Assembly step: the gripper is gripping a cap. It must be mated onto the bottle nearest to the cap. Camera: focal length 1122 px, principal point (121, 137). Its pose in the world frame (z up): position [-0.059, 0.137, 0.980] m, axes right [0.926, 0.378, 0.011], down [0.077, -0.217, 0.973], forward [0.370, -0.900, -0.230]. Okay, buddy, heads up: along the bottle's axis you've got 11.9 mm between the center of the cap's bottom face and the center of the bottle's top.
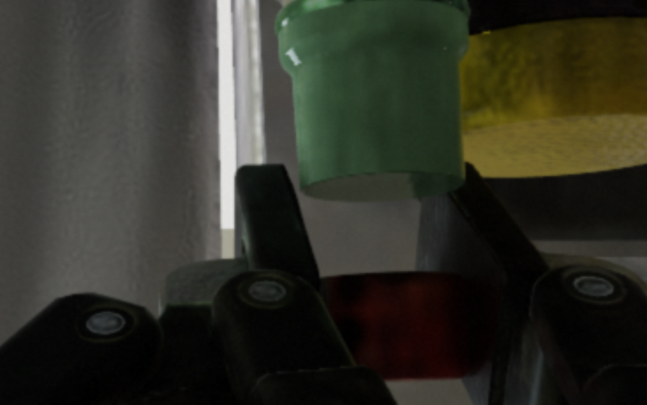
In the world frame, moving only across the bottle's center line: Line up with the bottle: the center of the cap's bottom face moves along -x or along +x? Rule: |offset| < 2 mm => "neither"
neither

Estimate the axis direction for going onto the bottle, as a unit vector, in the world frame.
[0.00, 0.00, -1.00]

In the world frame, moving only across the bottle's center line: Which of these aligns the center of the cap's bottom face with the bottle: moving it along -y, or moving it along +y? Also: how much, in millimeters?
+y, 5.2 mm

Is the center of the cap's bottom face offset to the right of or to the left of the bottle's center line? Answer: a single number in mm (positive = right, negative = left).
-2.0

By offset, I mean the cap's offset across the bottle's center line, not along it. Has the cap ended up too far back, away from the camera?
Yes

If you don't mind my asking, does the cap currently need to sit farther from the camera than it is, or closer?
closer

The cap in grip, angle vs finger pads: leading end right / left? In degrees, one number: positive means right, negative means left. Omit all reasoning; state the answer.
-1

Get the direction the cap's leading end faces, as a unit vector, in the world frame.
[-0.02, -0.01, -1.00]
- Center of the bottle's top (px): (381, 188)
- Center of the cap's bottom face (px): (372, 281)
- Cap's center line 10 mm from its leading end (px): (378, 356)
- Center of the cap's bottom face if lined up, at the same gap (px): (387, 277)
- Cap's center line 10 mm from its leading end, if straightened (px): (376, 356)
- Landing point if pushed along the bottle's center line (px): (366, 195)
